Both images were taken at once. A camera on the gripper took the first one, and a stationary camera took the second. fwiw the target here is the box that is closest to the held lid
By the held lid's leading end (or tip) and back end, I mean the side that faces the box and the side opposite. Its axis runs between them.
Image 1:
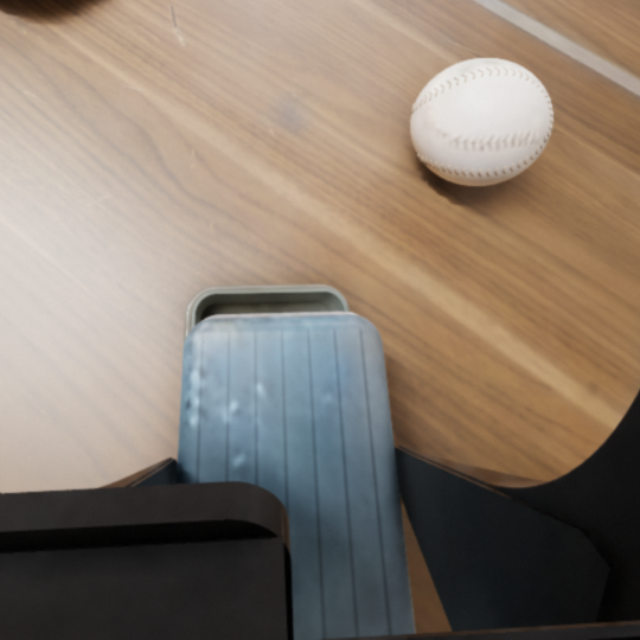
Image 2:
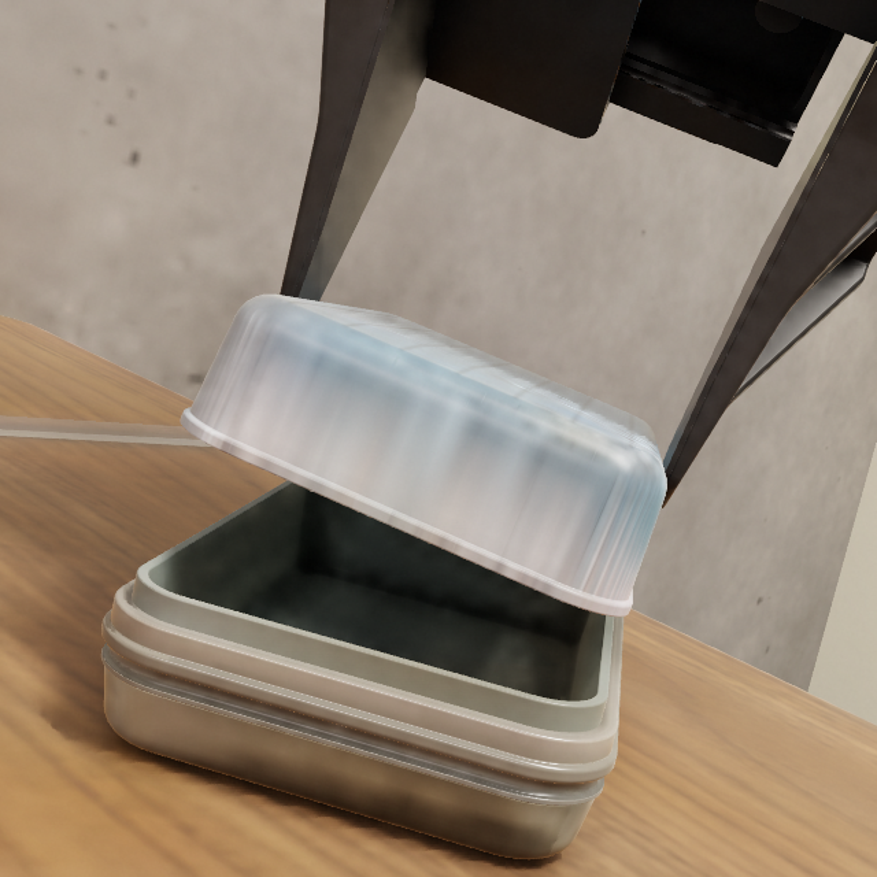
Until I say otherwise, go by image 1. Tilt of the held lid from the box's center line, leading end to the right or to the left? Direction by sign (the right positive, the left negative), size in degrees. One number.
9

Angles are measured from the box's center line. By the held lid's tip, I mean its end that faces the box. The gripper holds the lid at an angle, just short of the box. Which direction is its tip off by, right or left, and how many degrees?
Right, 9 degrees

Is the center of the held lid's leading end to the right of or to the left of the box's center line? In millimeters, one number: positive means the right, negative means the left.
1.6

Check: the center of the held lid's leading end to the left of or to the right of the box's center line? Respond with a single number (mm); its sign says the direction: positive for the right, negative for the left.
1.6

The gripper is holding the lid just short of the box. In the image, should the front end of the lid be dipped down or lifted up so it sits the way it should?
down

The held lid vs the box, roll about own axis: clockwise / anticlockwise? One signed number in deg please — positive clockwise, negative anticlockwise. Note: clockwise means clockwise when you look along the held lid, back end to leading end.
1

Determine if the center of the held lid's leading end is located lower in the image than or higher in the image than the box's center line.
lower

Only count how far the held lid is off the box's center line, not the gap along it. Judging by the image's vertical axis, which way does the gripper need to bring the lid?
Up

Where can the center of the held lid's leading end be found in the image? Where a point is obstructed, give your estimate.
(286, 480)

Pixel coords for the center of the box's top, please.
(276, 430)

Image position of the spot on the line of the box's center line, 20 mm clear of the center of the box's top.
(285, 438)

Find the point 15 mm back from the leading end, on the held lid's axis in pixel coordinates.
(287, 496)

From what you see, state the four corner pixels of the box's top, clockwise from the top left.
(192, 290), (345, 287), (382, 603), (177, 635)

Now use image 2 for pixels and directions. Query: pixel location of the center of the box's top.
(421, 559)

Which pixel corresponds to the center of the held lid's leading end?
(443, 484)

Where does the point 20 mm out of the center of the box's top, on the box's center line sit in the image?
(446, 456)

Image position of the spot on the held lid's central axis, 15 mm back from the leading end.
(473, 413)

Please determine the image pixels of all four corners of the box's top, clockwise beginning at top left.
(111, 580), (310, 464), (620, 546), (609, 720)

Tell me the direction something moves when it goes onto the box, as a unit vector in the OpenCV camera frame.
[-0.23, 0.96, 0.16]

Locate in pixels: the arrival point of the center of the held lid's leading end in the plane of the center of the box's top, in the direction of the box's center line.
(429, 542)

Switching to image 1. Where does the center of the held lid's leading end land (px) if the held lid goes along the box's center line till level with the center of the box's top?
(280, 472)

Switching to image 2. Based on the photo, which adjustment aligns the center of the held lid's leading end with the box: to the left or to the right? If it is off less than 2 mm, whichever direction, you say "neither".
neither

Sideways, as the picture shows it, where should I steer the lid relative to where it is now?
Further left
